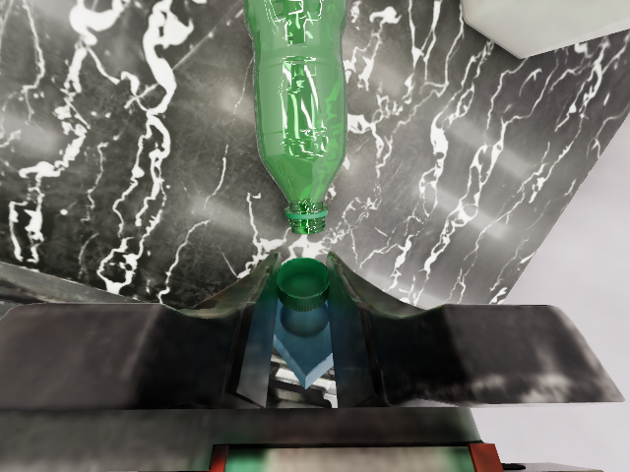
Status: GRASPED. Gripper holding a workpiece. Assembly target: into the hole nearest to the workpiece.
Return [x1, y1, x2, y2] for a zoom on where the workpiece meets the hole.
[240, 270, 400, 430]
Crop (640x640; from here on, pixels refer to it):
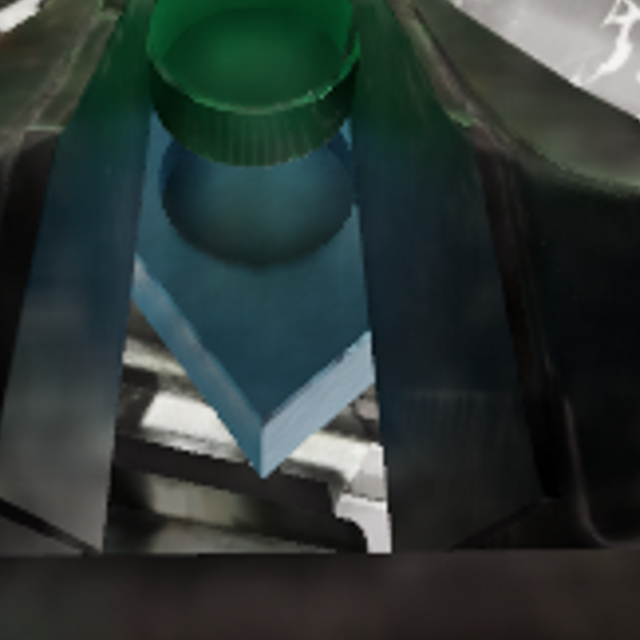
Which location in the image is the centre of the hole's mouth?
[258, 174]
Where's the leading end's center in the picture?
[253, 83]
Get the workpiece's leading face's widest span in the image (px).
207
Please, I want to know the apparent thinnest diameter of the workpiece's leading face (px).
166
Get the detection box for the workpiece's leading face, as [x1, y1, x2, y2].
[149, 6, 356, 173]
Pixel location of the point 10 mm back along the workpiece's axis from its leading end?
[254, 36]
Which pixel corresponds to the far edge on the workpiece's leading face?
[253, 6]
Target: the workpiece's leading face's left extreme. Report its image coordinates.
[149, 83]
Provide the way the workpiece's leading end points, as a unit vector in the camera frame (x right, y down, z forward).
[-0.04, 0.78, 0.63]
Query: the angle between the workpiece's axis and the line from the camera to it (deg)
38.4
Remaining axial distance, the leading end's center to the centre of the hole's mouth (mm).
35.0 mm
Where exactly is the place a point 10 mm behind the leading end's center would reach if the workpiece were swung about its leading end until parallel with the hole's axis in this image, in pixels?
[253, 34]
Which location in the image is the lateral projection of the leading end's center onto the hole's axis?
[259, 34]
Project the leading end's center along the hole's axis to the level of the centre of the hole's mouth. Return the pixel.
[254, 224]
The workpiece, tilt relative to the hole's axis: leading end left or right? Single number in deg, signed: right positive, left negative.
-0.6
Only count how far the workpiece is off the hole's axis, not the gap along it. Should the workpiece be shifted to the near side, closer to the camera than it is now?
No
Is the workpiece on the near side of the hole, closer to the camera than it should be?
Yes
